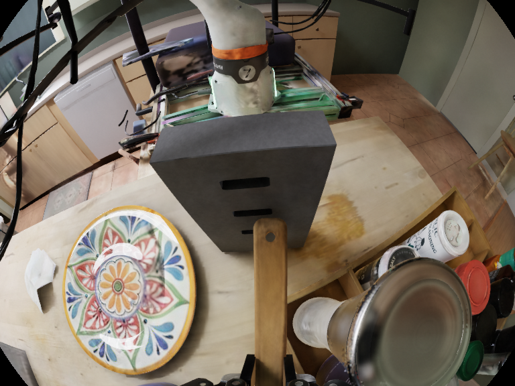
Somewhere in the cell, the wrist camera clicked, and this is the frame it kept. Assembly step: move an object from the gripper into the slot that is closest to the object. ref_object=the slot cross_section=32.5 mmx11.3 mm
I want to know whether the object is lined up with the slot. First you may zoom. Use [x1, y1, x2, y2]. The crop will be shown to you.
[160, 170, 350, 360]
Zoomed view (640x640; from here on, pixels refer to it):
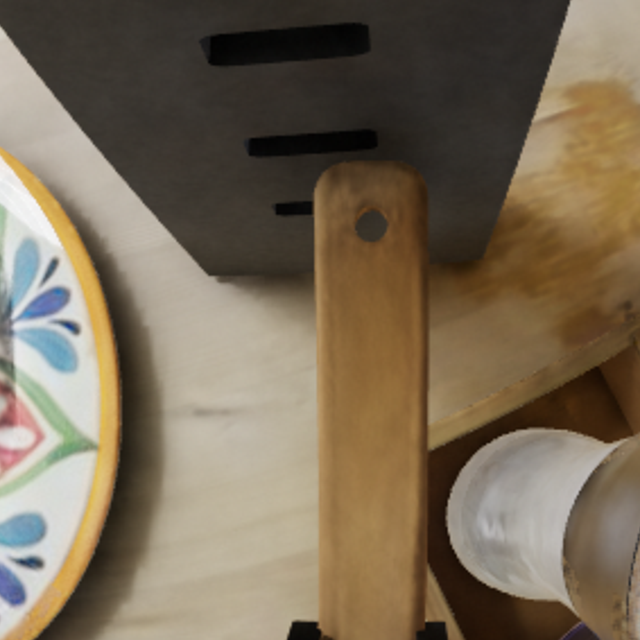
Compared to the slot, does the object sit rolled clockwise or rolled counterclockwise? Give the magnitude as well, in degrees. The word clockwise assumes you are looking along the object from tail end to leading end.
counterclockwise, 0.6°
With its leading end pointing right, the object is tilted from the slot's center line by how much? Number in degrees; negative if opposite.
2.9
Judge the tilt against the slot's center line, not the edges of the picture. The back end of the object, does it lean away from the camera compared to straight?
Yes
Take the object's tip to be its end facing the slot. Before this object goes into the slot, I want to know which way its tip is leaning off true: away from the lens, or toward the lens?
Toward the lens
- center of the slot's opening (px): (310,144)
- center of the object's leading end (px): (370,164)
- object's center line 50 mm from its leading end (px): (371,375)
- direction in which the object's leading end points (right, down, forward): [0.01, -0.91, 0.41]
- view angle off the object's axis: 73.0°
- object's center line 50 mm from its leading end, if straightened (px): (383,373)
